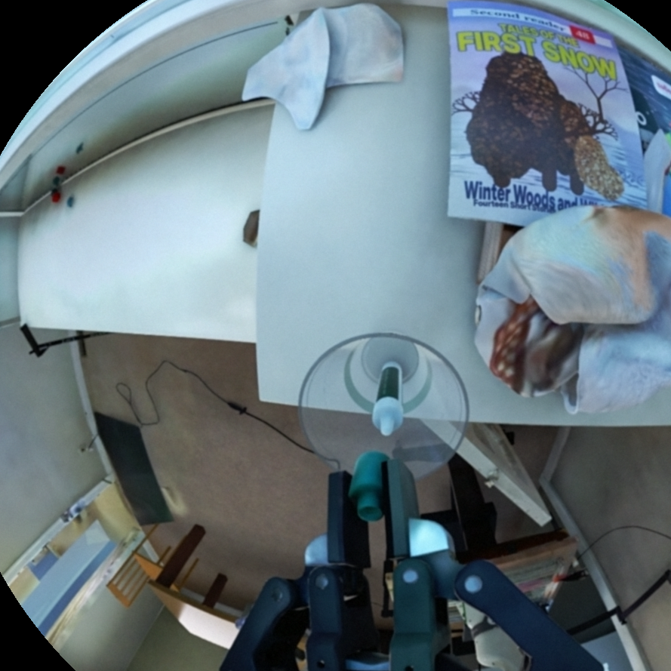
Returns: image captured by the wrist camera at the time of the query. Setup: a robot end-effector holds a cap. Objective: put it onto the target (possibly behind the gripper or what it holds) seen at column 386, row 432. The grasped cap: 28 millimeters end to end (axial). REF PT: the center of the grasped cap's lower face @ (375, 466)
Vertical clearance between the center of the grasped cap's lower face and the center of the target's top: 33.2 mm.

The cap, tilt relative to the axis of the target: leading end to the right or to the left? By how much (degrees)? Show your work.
Leading end at (375, 466)
20 mm back along its center line: (372, 499)
If it were straight, that would be at (370, 496)
The difference has a component of 1.3 px to the right
At about 2.6 px/mm, that's 1.3 / 2.6 = 0.5 mm
Its tail end leans asin(0.5 / 20) = 1° that way, so its leading end points to the left
=> 1° left

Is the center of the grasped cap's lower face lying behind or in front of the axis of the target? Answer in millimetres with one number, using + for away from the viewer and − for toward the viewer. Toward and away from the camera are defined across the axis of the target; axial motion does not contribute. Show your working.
Leading end at (375, 466), target at (386, 432)
Gap along the axis ≈ 33.2 mm
Pushed straight on, it lands at (380, 429)
Its miss has a component of 2.4 px toward the viewer
Scale that way ≈ 1.59 px/mm
Offset = 2.4 / 1.59 = 1.5 mm
=> -1.5

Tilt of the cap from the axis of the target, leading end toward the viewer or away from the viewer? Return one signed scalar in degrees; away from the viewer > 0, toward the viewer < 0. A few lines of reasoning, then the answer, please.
Leading end at (375, 466)
20 mm back along its center line: (372, 499)
If it were straight, that would be at (370, 496)
The difference has a component of 2.5 px away from the viewer
At about 1.81 px/mm, that's 2.5 / 1.81 = 1.4 mm
Its tail end leans asin(1.4 / 20) = 4° that way, so its leading end points toward the viewer
=> -4

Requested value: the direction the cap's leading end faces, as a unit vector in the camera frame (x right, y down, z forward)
[0.06, -0.37, 0.93]

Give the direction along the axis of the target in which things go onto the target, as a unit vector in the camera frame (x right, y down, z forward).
[0.08, -0.30, 0.95]
